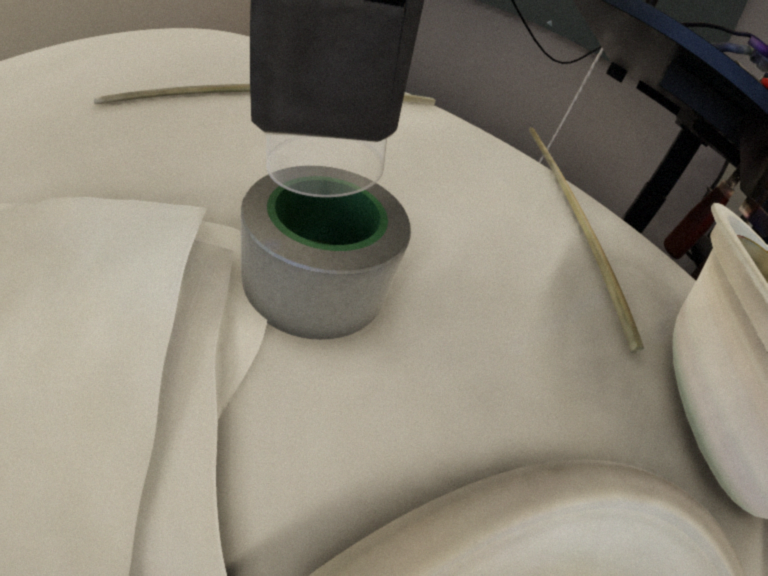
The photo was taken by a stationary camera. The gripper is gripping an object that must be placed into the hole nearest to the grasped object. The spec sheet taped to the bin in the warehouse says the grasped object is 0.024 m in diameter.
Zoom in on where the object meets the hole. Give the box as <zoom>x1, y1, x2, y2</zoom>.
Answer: <zoom>200, 90, 440, 330</zoom>
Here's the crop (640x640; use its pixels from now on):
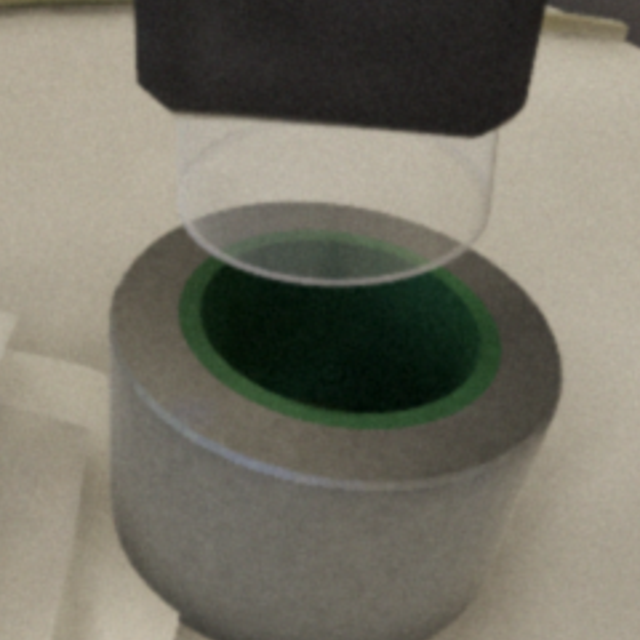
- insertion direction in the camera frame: [-0.26, 0.66, 0.71]
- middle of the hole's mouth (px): (342, 317)

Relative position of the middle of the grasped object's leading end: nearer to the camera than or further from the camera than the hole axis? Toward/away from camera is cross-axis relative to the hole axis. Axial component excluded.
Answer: nearer

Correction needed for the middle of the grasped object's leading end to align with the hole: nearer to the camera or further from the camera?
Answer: further
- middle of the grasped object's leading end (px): (334, 191)
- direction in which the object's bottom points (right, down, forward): [-0.14, 0.62, 0.77]
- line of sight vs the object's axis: 57.9°
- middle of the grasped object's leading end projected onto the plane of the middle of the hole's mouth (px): (306, 337)
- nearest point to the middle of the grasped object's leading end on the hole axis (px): (374, 175)

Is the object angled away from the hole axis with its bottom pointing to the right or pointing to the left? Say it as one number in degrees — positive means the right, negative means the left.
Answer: 7.0

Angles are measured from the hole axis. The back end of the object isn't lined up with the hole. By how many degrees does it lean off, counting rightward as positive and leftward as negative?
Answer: -7.0°
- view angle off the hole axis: 54.3°
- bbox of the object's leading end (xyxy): [177, 119, 489, 286]

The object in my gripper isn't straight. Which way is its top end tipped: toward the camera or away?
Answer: Toward the camera.

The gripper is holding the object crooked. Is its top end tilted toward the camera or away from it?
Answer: toward
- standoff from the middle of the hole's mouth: 14.4 mm
